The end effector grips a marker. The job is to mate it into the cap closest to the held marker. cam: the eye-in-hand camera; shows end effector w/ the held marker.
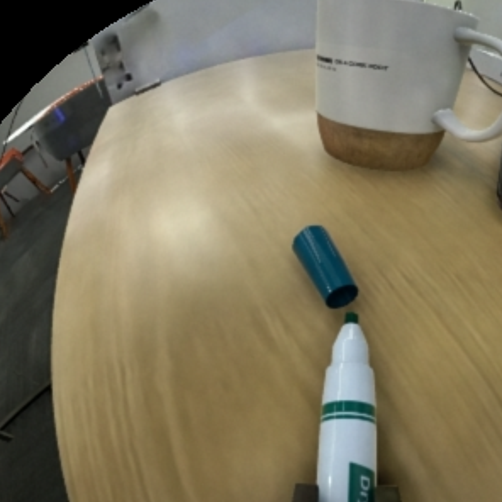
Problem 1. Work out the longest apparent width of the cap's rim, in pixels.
34

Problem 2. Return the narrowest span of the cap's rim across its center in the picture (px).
19

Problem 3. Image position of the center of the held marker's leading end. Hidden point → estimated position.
[350, 311]

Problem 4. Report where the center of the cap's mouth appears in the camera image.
[342, 296]

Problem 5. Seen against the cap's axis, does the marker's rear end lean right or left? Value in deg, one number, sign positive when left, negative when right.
25

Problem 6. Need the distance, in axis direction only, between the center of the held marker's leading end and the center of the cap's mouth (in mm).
8

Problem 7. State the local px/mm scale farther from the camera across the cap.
1.5

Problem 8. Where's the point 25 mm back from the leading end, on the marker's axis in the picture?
[348, 374]

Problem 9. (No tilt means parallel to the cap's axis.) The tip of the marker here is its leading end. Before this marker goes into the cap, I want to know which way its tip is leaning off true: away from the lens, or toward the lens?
Away from the lens

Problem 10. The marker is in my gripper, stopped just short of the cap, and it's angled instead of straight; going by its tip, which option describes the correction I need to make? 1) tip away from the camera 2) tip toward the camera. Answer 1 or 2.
2

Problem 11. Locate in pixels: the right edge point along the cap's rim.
[357, 288]

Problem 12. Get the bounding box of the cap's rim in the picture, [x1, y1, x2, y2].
[326, 285, 357, 308]

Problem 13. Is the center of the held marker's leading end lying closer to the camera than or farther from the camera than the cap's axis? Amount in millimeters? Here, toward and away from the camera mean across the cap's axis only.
1 mm closer

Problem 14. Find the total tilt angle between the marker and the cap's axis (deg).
26
